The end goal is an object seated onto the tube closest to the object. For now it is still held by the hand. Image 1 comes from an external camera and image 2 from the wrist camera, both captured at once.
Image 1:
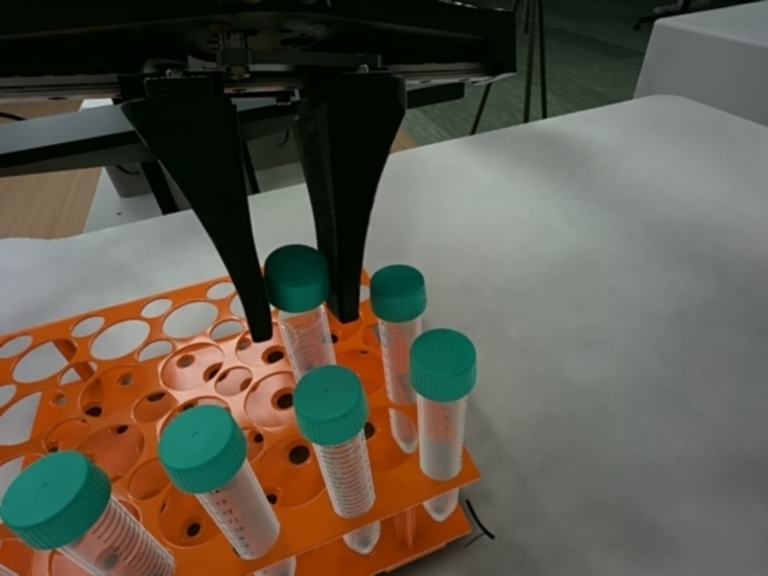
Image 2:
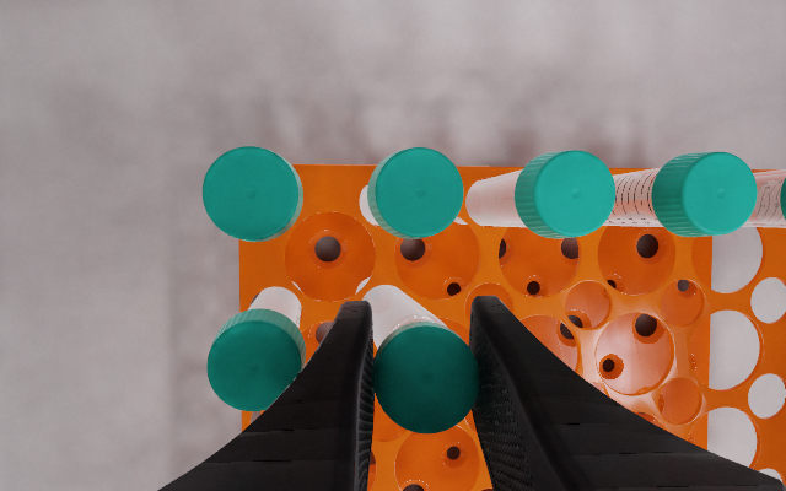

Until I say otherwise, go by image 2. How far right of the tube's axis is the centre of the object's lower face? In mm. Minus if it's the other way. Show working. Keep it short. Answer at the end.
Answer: Leading end at [423, 373], tube at [419, 350]
Gap along the axis ≈ 9.5 mm
Pushed straight on, it lands at [415, 361]
Its miss has a component of 3.7 px left
Scale that way ≈ 4.41 px/mm
Offset = 3.7 / 4.41 = 0.8 mm
Answer: -0.8

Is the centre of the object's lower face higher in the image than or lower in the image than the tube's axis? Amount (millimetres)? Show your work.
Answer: Leading end at [423, 373], tube at [419, 350]
Gap along the axis ≈ 9.5 mm
Pushed straight on, it lands at [415, 361]
Its miss has a component of 11.4 px down in the image
Scale that way ≈ 4.43 px/mm
Offset = 11.4 / 4.43 = 2.6 mm
Answer: Lower, 2.6 mm

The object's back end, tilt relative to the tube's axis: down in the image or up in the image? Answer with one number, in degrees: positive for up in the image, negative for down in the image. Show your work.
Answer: Leading end at [423, 373]
10 mm back along its center line: [426, 378]
If it were straight, that would be at [433, 388]
The difference has a component of 9.7 px up in the image
At about 5.25 px/mm, that's 9.7 / 5.25 = 1.8 mm
Its back end leans asin(1.8 / 10) = 10° that way, so its leading end points down in the image
Answer: 10

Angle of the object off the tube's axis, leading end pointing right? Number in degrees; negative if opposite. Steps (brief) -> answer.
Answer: Leading end at [423, 373]
10 mm back along its center line: [426, 378]
If it were straight, that would be at [433, 388]
The difference has a component of 7.0 px left
At about 5.23 px/mm, that's 7.0 / 5.23 = 1.3 mm
Its back end leans asin(1.3 / 10) = 7° that way, so its leading end points right
Answer: 7

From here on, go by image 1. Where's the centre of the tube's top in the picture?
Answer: [301, 314]

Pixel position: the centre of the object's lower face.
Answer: [296, 288]

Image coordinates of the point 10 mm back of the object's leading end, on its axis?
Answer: [296, 267]

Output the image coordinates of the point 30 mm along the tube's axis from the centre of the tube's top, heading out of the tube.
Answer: [282, 242]

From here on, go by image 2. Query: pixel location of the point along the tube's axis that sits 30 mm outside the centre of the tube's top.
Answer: [452, 392]

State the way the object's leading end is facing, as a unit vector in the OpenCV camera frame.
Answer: [0.00, 0.14, 0.99]

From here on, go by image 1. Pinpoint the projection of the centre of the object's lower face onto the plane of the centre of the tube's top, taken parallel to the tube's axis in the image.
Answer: [302, 309]
